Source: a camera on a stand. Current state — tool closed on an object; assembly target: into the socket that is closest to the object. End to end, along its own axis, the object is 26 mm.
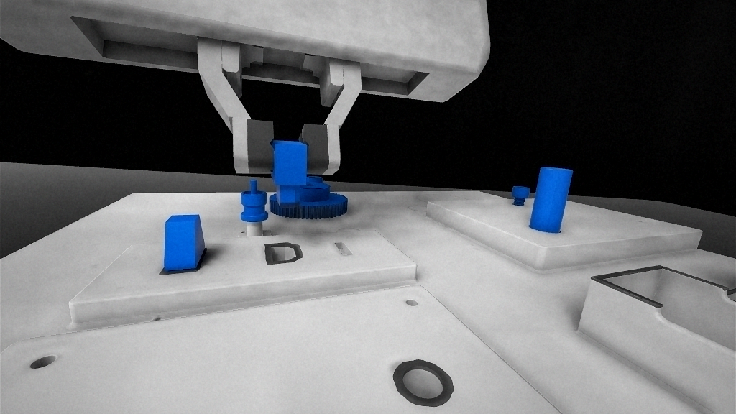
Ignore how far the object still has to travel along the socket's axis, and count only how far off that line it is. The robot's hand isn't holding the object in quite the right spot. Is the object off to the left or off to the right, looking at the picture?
It's off to the right.
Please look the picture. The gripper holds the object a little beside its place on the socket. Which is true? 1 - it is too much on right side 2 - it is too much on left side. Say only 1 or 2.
1
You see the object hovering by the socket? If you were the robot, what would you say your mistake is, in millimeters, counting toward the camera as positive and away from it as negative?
-4 mm
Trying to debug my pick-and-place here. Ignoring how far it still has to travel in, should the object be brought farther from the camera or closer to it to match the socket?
Closer
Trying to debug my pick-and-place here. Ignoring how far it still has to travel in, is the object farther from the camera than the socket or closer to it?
Farther
